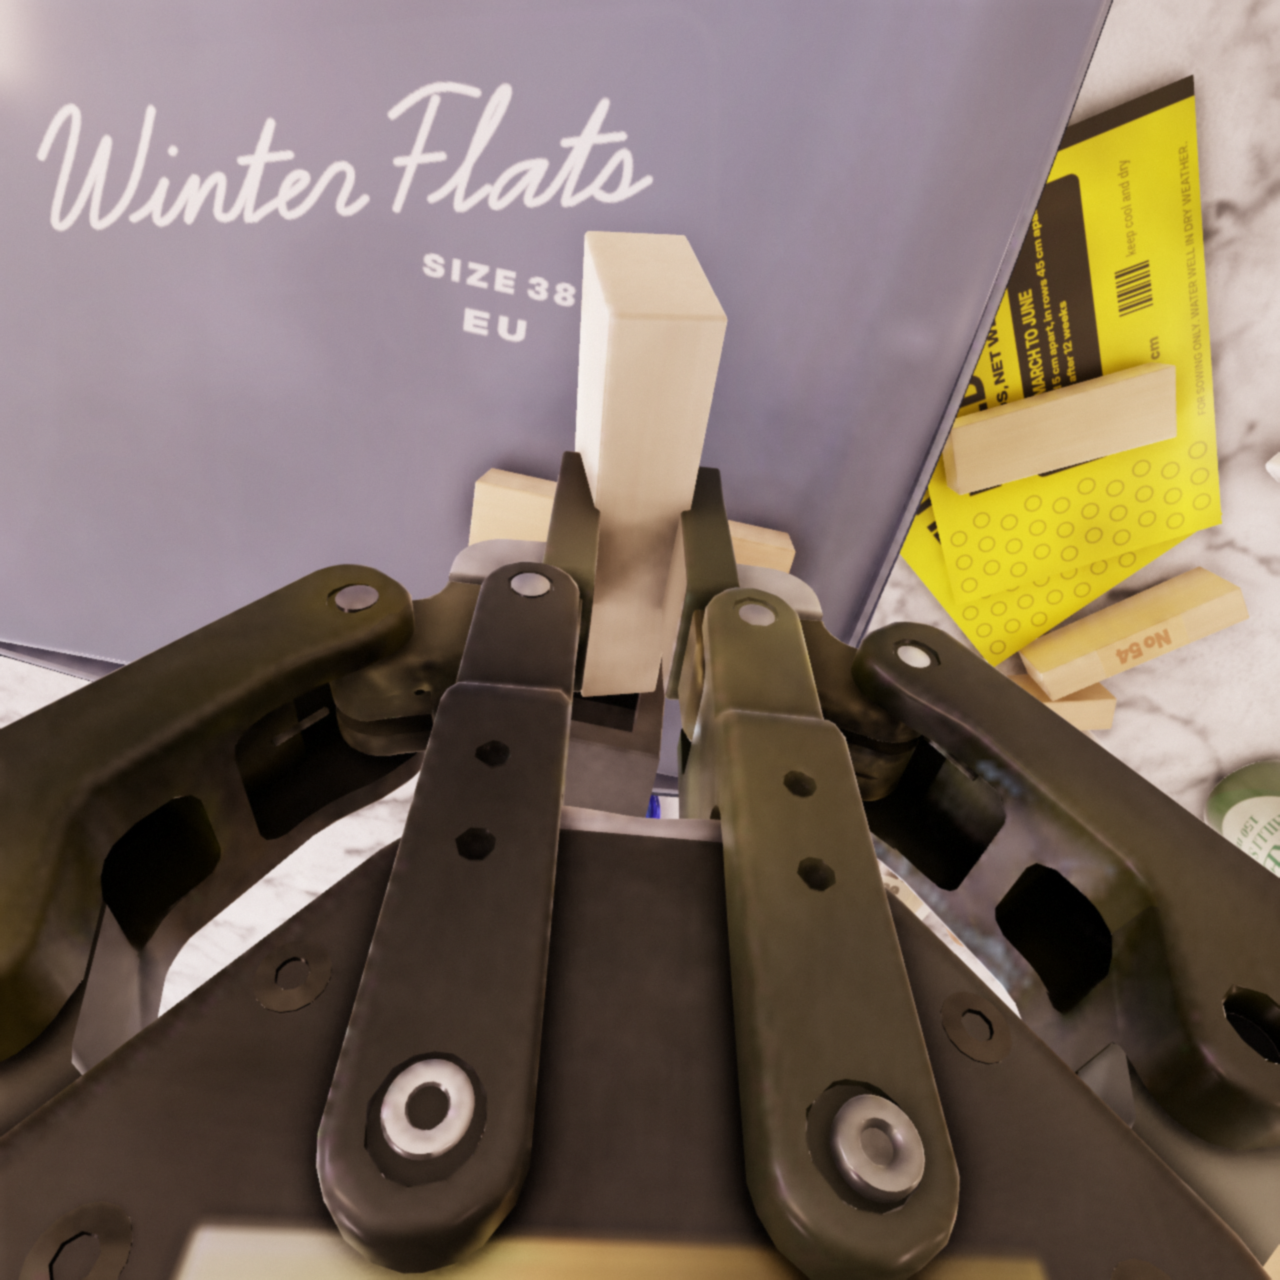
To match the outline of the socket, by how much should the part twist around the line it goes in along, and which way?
Clockwise, 17.4°.

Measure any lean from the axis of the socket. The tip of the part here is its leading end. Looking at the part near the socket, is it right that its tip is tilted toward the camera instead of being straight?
No

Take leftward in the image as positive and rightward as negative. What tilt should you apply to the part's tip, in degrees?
3.0°

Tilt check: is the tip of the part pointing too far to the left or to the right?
right

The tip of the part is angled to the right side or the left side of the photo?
It is angled to the right side.

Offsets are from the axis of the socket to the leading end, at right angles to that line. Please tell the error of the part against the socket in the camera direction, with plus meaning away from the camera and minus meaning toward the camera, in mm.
+6.2 mm

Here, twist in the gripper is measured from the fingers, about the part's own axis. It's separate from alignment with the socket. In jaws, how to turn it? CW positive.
+11.4°

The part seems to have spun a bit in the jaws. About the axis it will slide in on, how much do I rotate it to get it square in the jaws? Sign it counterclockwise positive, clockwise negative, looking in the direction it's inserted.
-11.4°

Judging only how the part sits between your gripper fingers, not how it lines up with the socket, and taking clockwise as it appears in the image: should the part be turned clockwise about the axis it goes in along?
Yes
